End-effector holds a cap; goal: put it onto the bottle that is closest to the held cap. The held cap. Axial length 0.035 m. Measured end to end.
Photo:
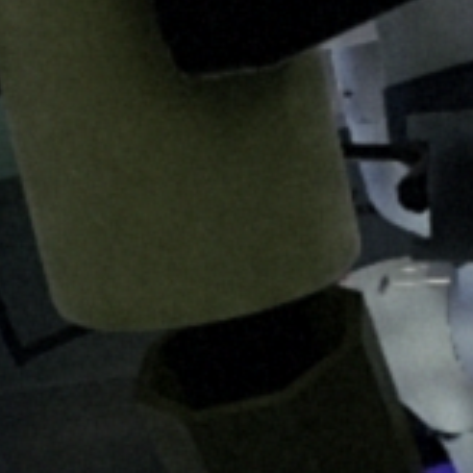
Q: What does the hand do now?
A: Swing the cap's rear end 10° to the left and 10° nearer to the camera, pivoting on its bottom. Move the cap 1.1 mm to the right and 1.6 mm nearer to the camera. Then push it straight on.

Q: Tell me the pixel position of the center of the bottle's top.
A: (248, 342)

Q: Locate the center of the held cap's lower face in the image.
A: (210, 285)

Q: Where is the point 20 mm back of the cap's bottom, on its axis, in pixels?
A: (162, 40)

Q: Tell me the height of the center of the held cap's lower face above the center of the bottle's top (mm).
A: 5.4 mm

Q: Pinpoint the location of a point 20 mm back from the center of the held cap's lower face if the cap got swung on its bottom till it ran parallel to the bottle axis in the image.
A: (121, 57)

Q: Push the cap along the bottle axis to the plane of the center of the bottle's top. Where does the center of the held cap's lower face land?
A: (232, 339)
